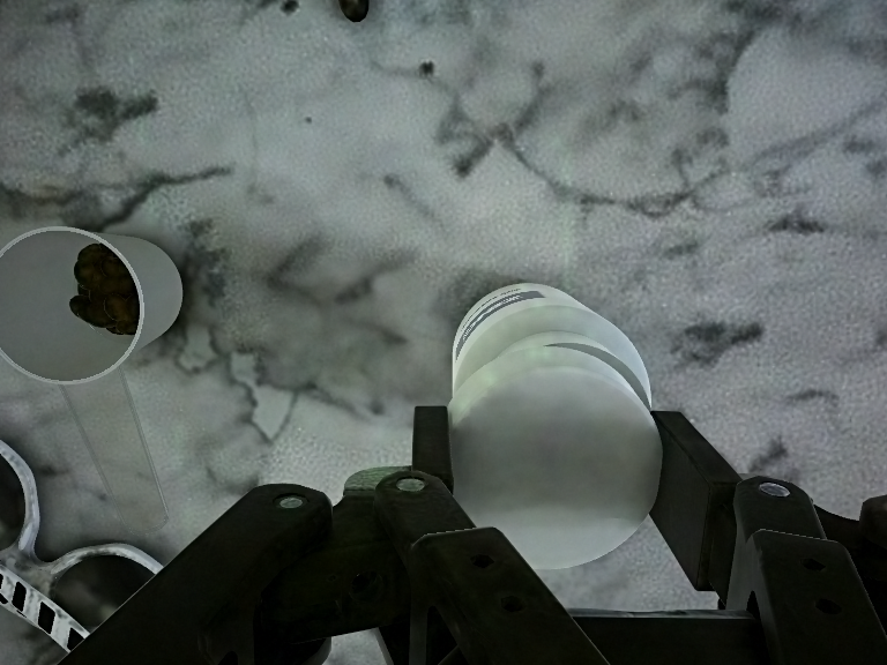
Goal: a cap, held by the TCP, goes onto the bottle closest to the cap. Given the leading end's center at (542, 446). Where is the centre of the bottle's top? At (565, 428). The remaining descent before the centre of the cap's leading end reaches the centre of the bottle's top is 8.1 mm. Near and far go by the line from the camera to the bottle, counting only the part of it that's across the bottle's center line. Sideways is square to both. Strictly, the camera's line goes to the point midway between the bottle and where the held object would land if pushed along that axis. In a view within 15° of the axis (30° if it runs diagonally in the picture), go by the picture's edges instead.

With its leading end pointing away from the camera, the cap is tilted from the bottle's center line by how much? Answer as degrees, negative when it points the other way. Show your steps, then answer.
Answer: Leading end at (542, 446)
10 mm back along its center line: (550, 466)
If it were straight, that would be at (548, 460)
The difference has a component of 6.2 px further from the camera
At about 4.57 px/mm, that's 6.2 / 4.57 = 1.4 mm
Its rear end leans asin(1.4 / 10) = 8° that way, so its leading end points nearer to the camera
Answer: -8
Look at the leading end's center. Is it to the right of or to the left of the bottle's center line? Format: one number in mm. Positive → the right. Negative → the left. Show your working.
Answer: Leading end at (542, 446), bottle at (565, 428)
Gap along the axis ≈ 8.1 mm
Pushed straight on, it lands at (538, 435)
Its miss has a component of 27.4 px to the left
Scale that way ≈ 4.3 px/mm
Offset = 27.4 / 4.3 = 6.4 mm
Answer: -6.4
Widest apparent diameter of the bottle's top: 175 px
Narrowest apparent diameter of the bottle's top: 167 px
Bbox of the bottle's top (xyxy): [478, 342, 652, 510]
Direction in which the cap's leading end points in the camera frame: [-0.04, -0.28, 0.96]
